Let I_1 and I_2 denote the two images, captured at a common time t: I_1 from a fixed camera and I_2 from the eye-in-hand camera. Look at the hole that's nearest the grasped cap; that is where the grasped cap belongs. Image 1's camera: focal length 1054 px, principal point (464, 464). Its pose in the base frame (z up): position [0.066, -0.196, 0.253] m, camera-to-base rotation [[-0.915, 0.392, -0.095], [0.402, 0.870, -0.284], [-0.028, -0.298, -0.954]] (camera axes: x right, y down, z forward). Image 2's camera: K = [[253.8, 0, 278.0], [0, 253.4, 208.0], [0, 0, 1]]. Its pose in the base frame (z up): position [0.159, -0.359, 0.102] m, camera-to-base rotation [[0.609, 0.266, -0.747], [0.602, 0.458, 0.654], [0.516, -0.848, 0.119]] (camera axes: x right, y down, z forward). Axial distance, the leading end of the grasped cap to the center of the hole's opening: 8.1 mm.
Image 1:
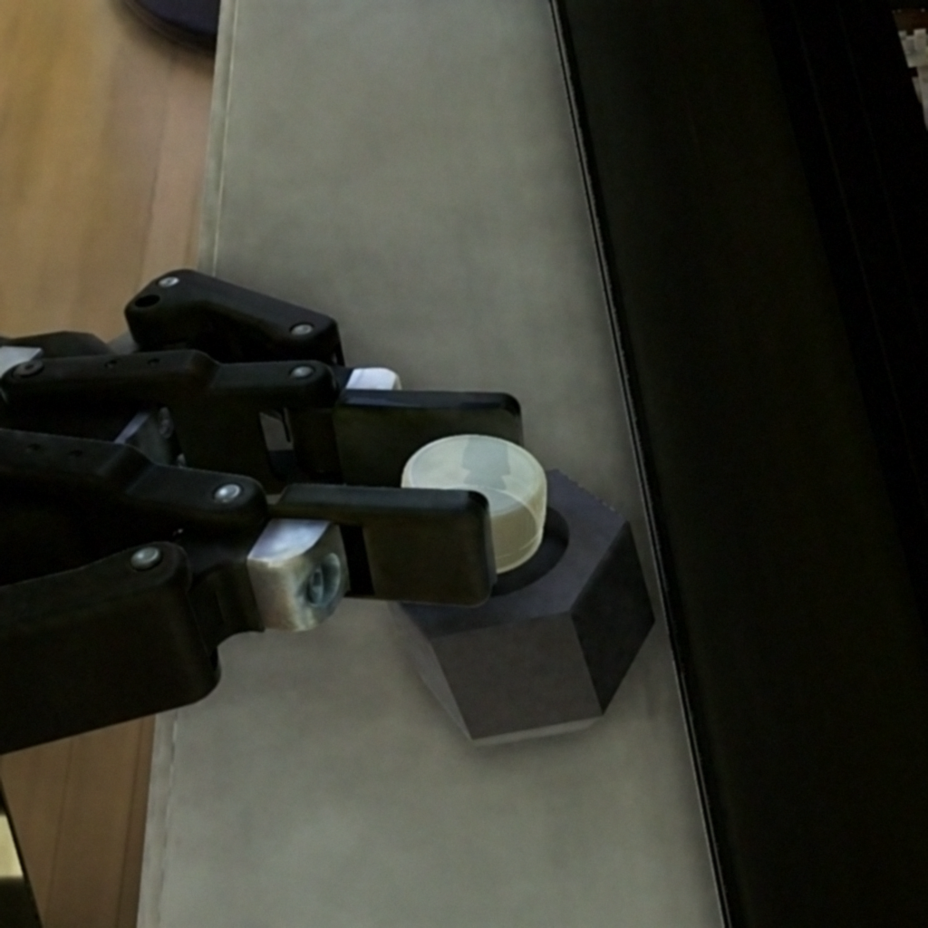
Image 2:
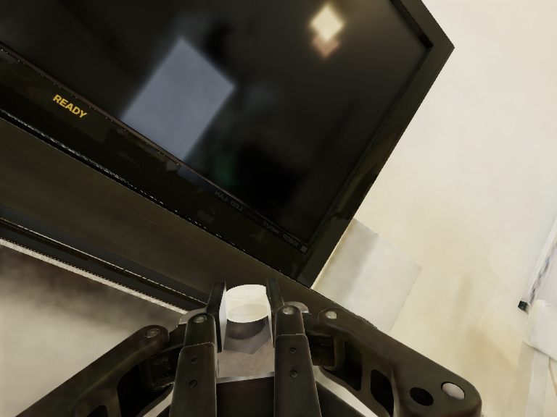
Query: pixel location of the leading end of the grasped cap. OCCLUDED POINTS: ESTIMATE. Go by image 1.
(471, 527)
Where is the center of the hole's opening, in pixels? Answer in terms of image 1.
(498, 547)
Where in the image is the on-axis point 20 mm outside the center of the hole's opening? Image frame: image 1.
(469, 466)
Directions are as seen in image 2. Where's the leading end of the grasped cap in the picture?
(248, 312)
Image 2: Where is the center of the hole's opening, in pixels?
(243, 320)
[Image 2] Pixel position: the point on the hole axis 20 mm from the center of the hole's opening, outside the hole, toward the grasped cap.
(241, 293)
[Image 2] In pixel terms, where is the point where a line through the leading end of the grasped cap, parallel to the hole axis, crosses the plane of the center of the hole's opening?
(248, 322)
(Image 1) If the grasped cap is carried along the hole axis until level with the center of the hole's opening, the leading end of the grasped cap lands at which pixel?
(483, 559)
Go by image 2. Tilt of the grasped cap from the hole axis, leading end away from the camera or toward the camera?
toward
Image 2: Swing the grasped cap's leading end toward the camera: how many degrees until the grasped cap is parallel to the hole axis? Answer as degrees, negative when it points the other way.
-19
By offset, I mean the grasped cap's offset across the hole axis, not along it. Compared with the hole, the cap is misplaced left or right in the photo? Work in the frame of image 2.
Right
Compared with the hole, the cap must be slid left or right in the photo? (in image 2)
Left
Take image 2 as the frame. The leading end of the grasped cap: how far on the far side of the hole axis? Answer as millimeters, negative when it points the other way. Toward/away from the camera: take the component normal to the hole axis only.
-2
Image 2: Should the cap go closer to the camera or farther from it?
Farther
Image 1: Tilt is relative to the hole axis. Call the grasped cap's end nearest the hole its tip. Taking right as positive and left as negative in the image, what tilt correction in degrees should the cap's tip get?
18°
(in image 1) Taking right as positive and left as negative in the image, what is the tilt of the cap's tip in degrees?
-18°
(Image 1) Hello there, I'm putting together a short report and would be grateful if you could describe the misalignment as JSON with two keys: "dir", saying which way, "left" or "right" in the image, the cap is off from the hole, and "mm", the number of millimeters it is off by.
{"dir": "left", "mm": 4}
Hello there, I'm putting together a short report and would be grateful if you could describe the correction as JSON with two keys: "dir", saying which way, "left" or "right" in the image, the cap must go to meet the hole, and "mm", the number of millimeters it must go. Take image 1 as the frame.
{"dir": "right", "mm": 4}
